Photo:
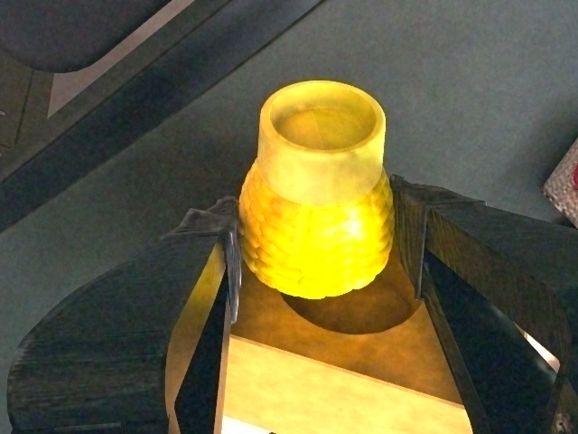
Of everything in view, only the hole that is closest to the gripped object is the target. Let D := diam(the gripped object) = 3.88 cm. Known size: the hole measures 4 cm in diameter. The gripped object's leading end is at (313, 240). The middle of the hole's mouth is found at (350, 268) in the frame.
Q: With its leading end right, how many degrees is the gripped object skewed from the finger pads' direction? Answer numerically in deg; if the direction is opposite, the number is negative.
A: -2.9
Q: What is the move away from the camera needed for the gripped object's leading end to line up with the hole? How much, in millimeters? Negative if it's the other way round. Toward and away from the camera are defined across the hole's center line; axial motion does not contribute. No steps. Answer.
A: -1
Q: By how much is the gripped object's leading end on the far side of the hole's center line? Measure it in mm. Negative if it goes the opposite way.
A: +1
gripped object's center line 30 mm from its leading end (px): (320, 148)
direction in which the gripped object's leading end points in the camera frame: [-0.02, 0.69, 0.73]
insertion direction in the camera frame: [-0.02, 0.69, 0.72]
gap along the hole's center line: 8 mm
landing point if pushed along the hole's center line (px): (312, 260)
